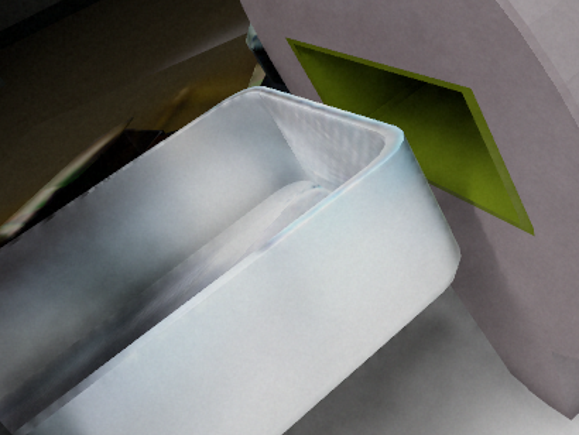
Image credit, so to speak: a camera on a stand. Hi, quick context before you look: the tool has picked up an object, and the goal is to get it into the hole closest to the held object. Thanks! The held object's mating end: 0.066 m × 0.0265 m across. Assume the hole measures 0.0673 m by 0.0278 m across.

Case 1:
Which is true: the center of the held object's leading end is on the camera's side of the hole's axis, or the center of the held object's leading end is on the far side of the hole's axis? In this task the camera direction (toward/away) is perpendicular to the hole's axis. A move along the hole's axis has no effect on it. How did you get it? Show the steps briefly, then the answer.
Leading end at (350, 159), hole at (391, 122)
Gap along the axis ≈ 11.9 mm
Pushed straight in, it lands at (396, 123)
Its miss has a component of 2.8 px towards the camera
Scale that way ≈ 1.56 px/mm
Offset = 2.8 / 1.56 = 1.8 mm
Answer: Camera's side
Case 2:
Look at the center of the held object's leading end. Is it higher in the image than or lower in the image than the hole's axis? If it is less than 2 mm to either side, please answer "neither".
neither
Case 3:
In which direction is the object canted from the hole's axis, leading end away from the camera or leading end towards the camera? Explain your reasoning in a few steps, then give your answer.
If it were straight, the object would be seen about 76° from end-on
It's seen about 72° from end-on
Its back end leans 76 - 72 = 4° towards the camera, so its leading end points away from the camera
Answer: Away
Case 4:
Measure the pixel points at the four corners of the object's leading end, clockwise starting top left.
(255, 83), (410, 130), (470, 256), (311, 177)
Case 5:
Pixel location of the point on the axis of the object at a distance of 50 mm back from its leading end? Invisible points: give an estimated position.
(130, 327)
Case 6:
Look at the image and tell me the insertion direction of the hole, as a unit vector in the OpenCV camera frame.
[0.76, -0.61, 0.24]
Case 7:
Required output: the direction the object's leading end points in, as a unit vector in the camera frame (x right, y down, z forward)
[0.74, -0.60, 0.31]
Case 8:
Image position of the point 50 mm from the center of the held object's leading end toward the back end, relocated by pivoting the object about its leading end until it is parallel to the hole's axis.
(131, 325)
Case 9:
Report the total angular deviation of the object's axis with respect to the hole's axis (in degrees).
4 degrees
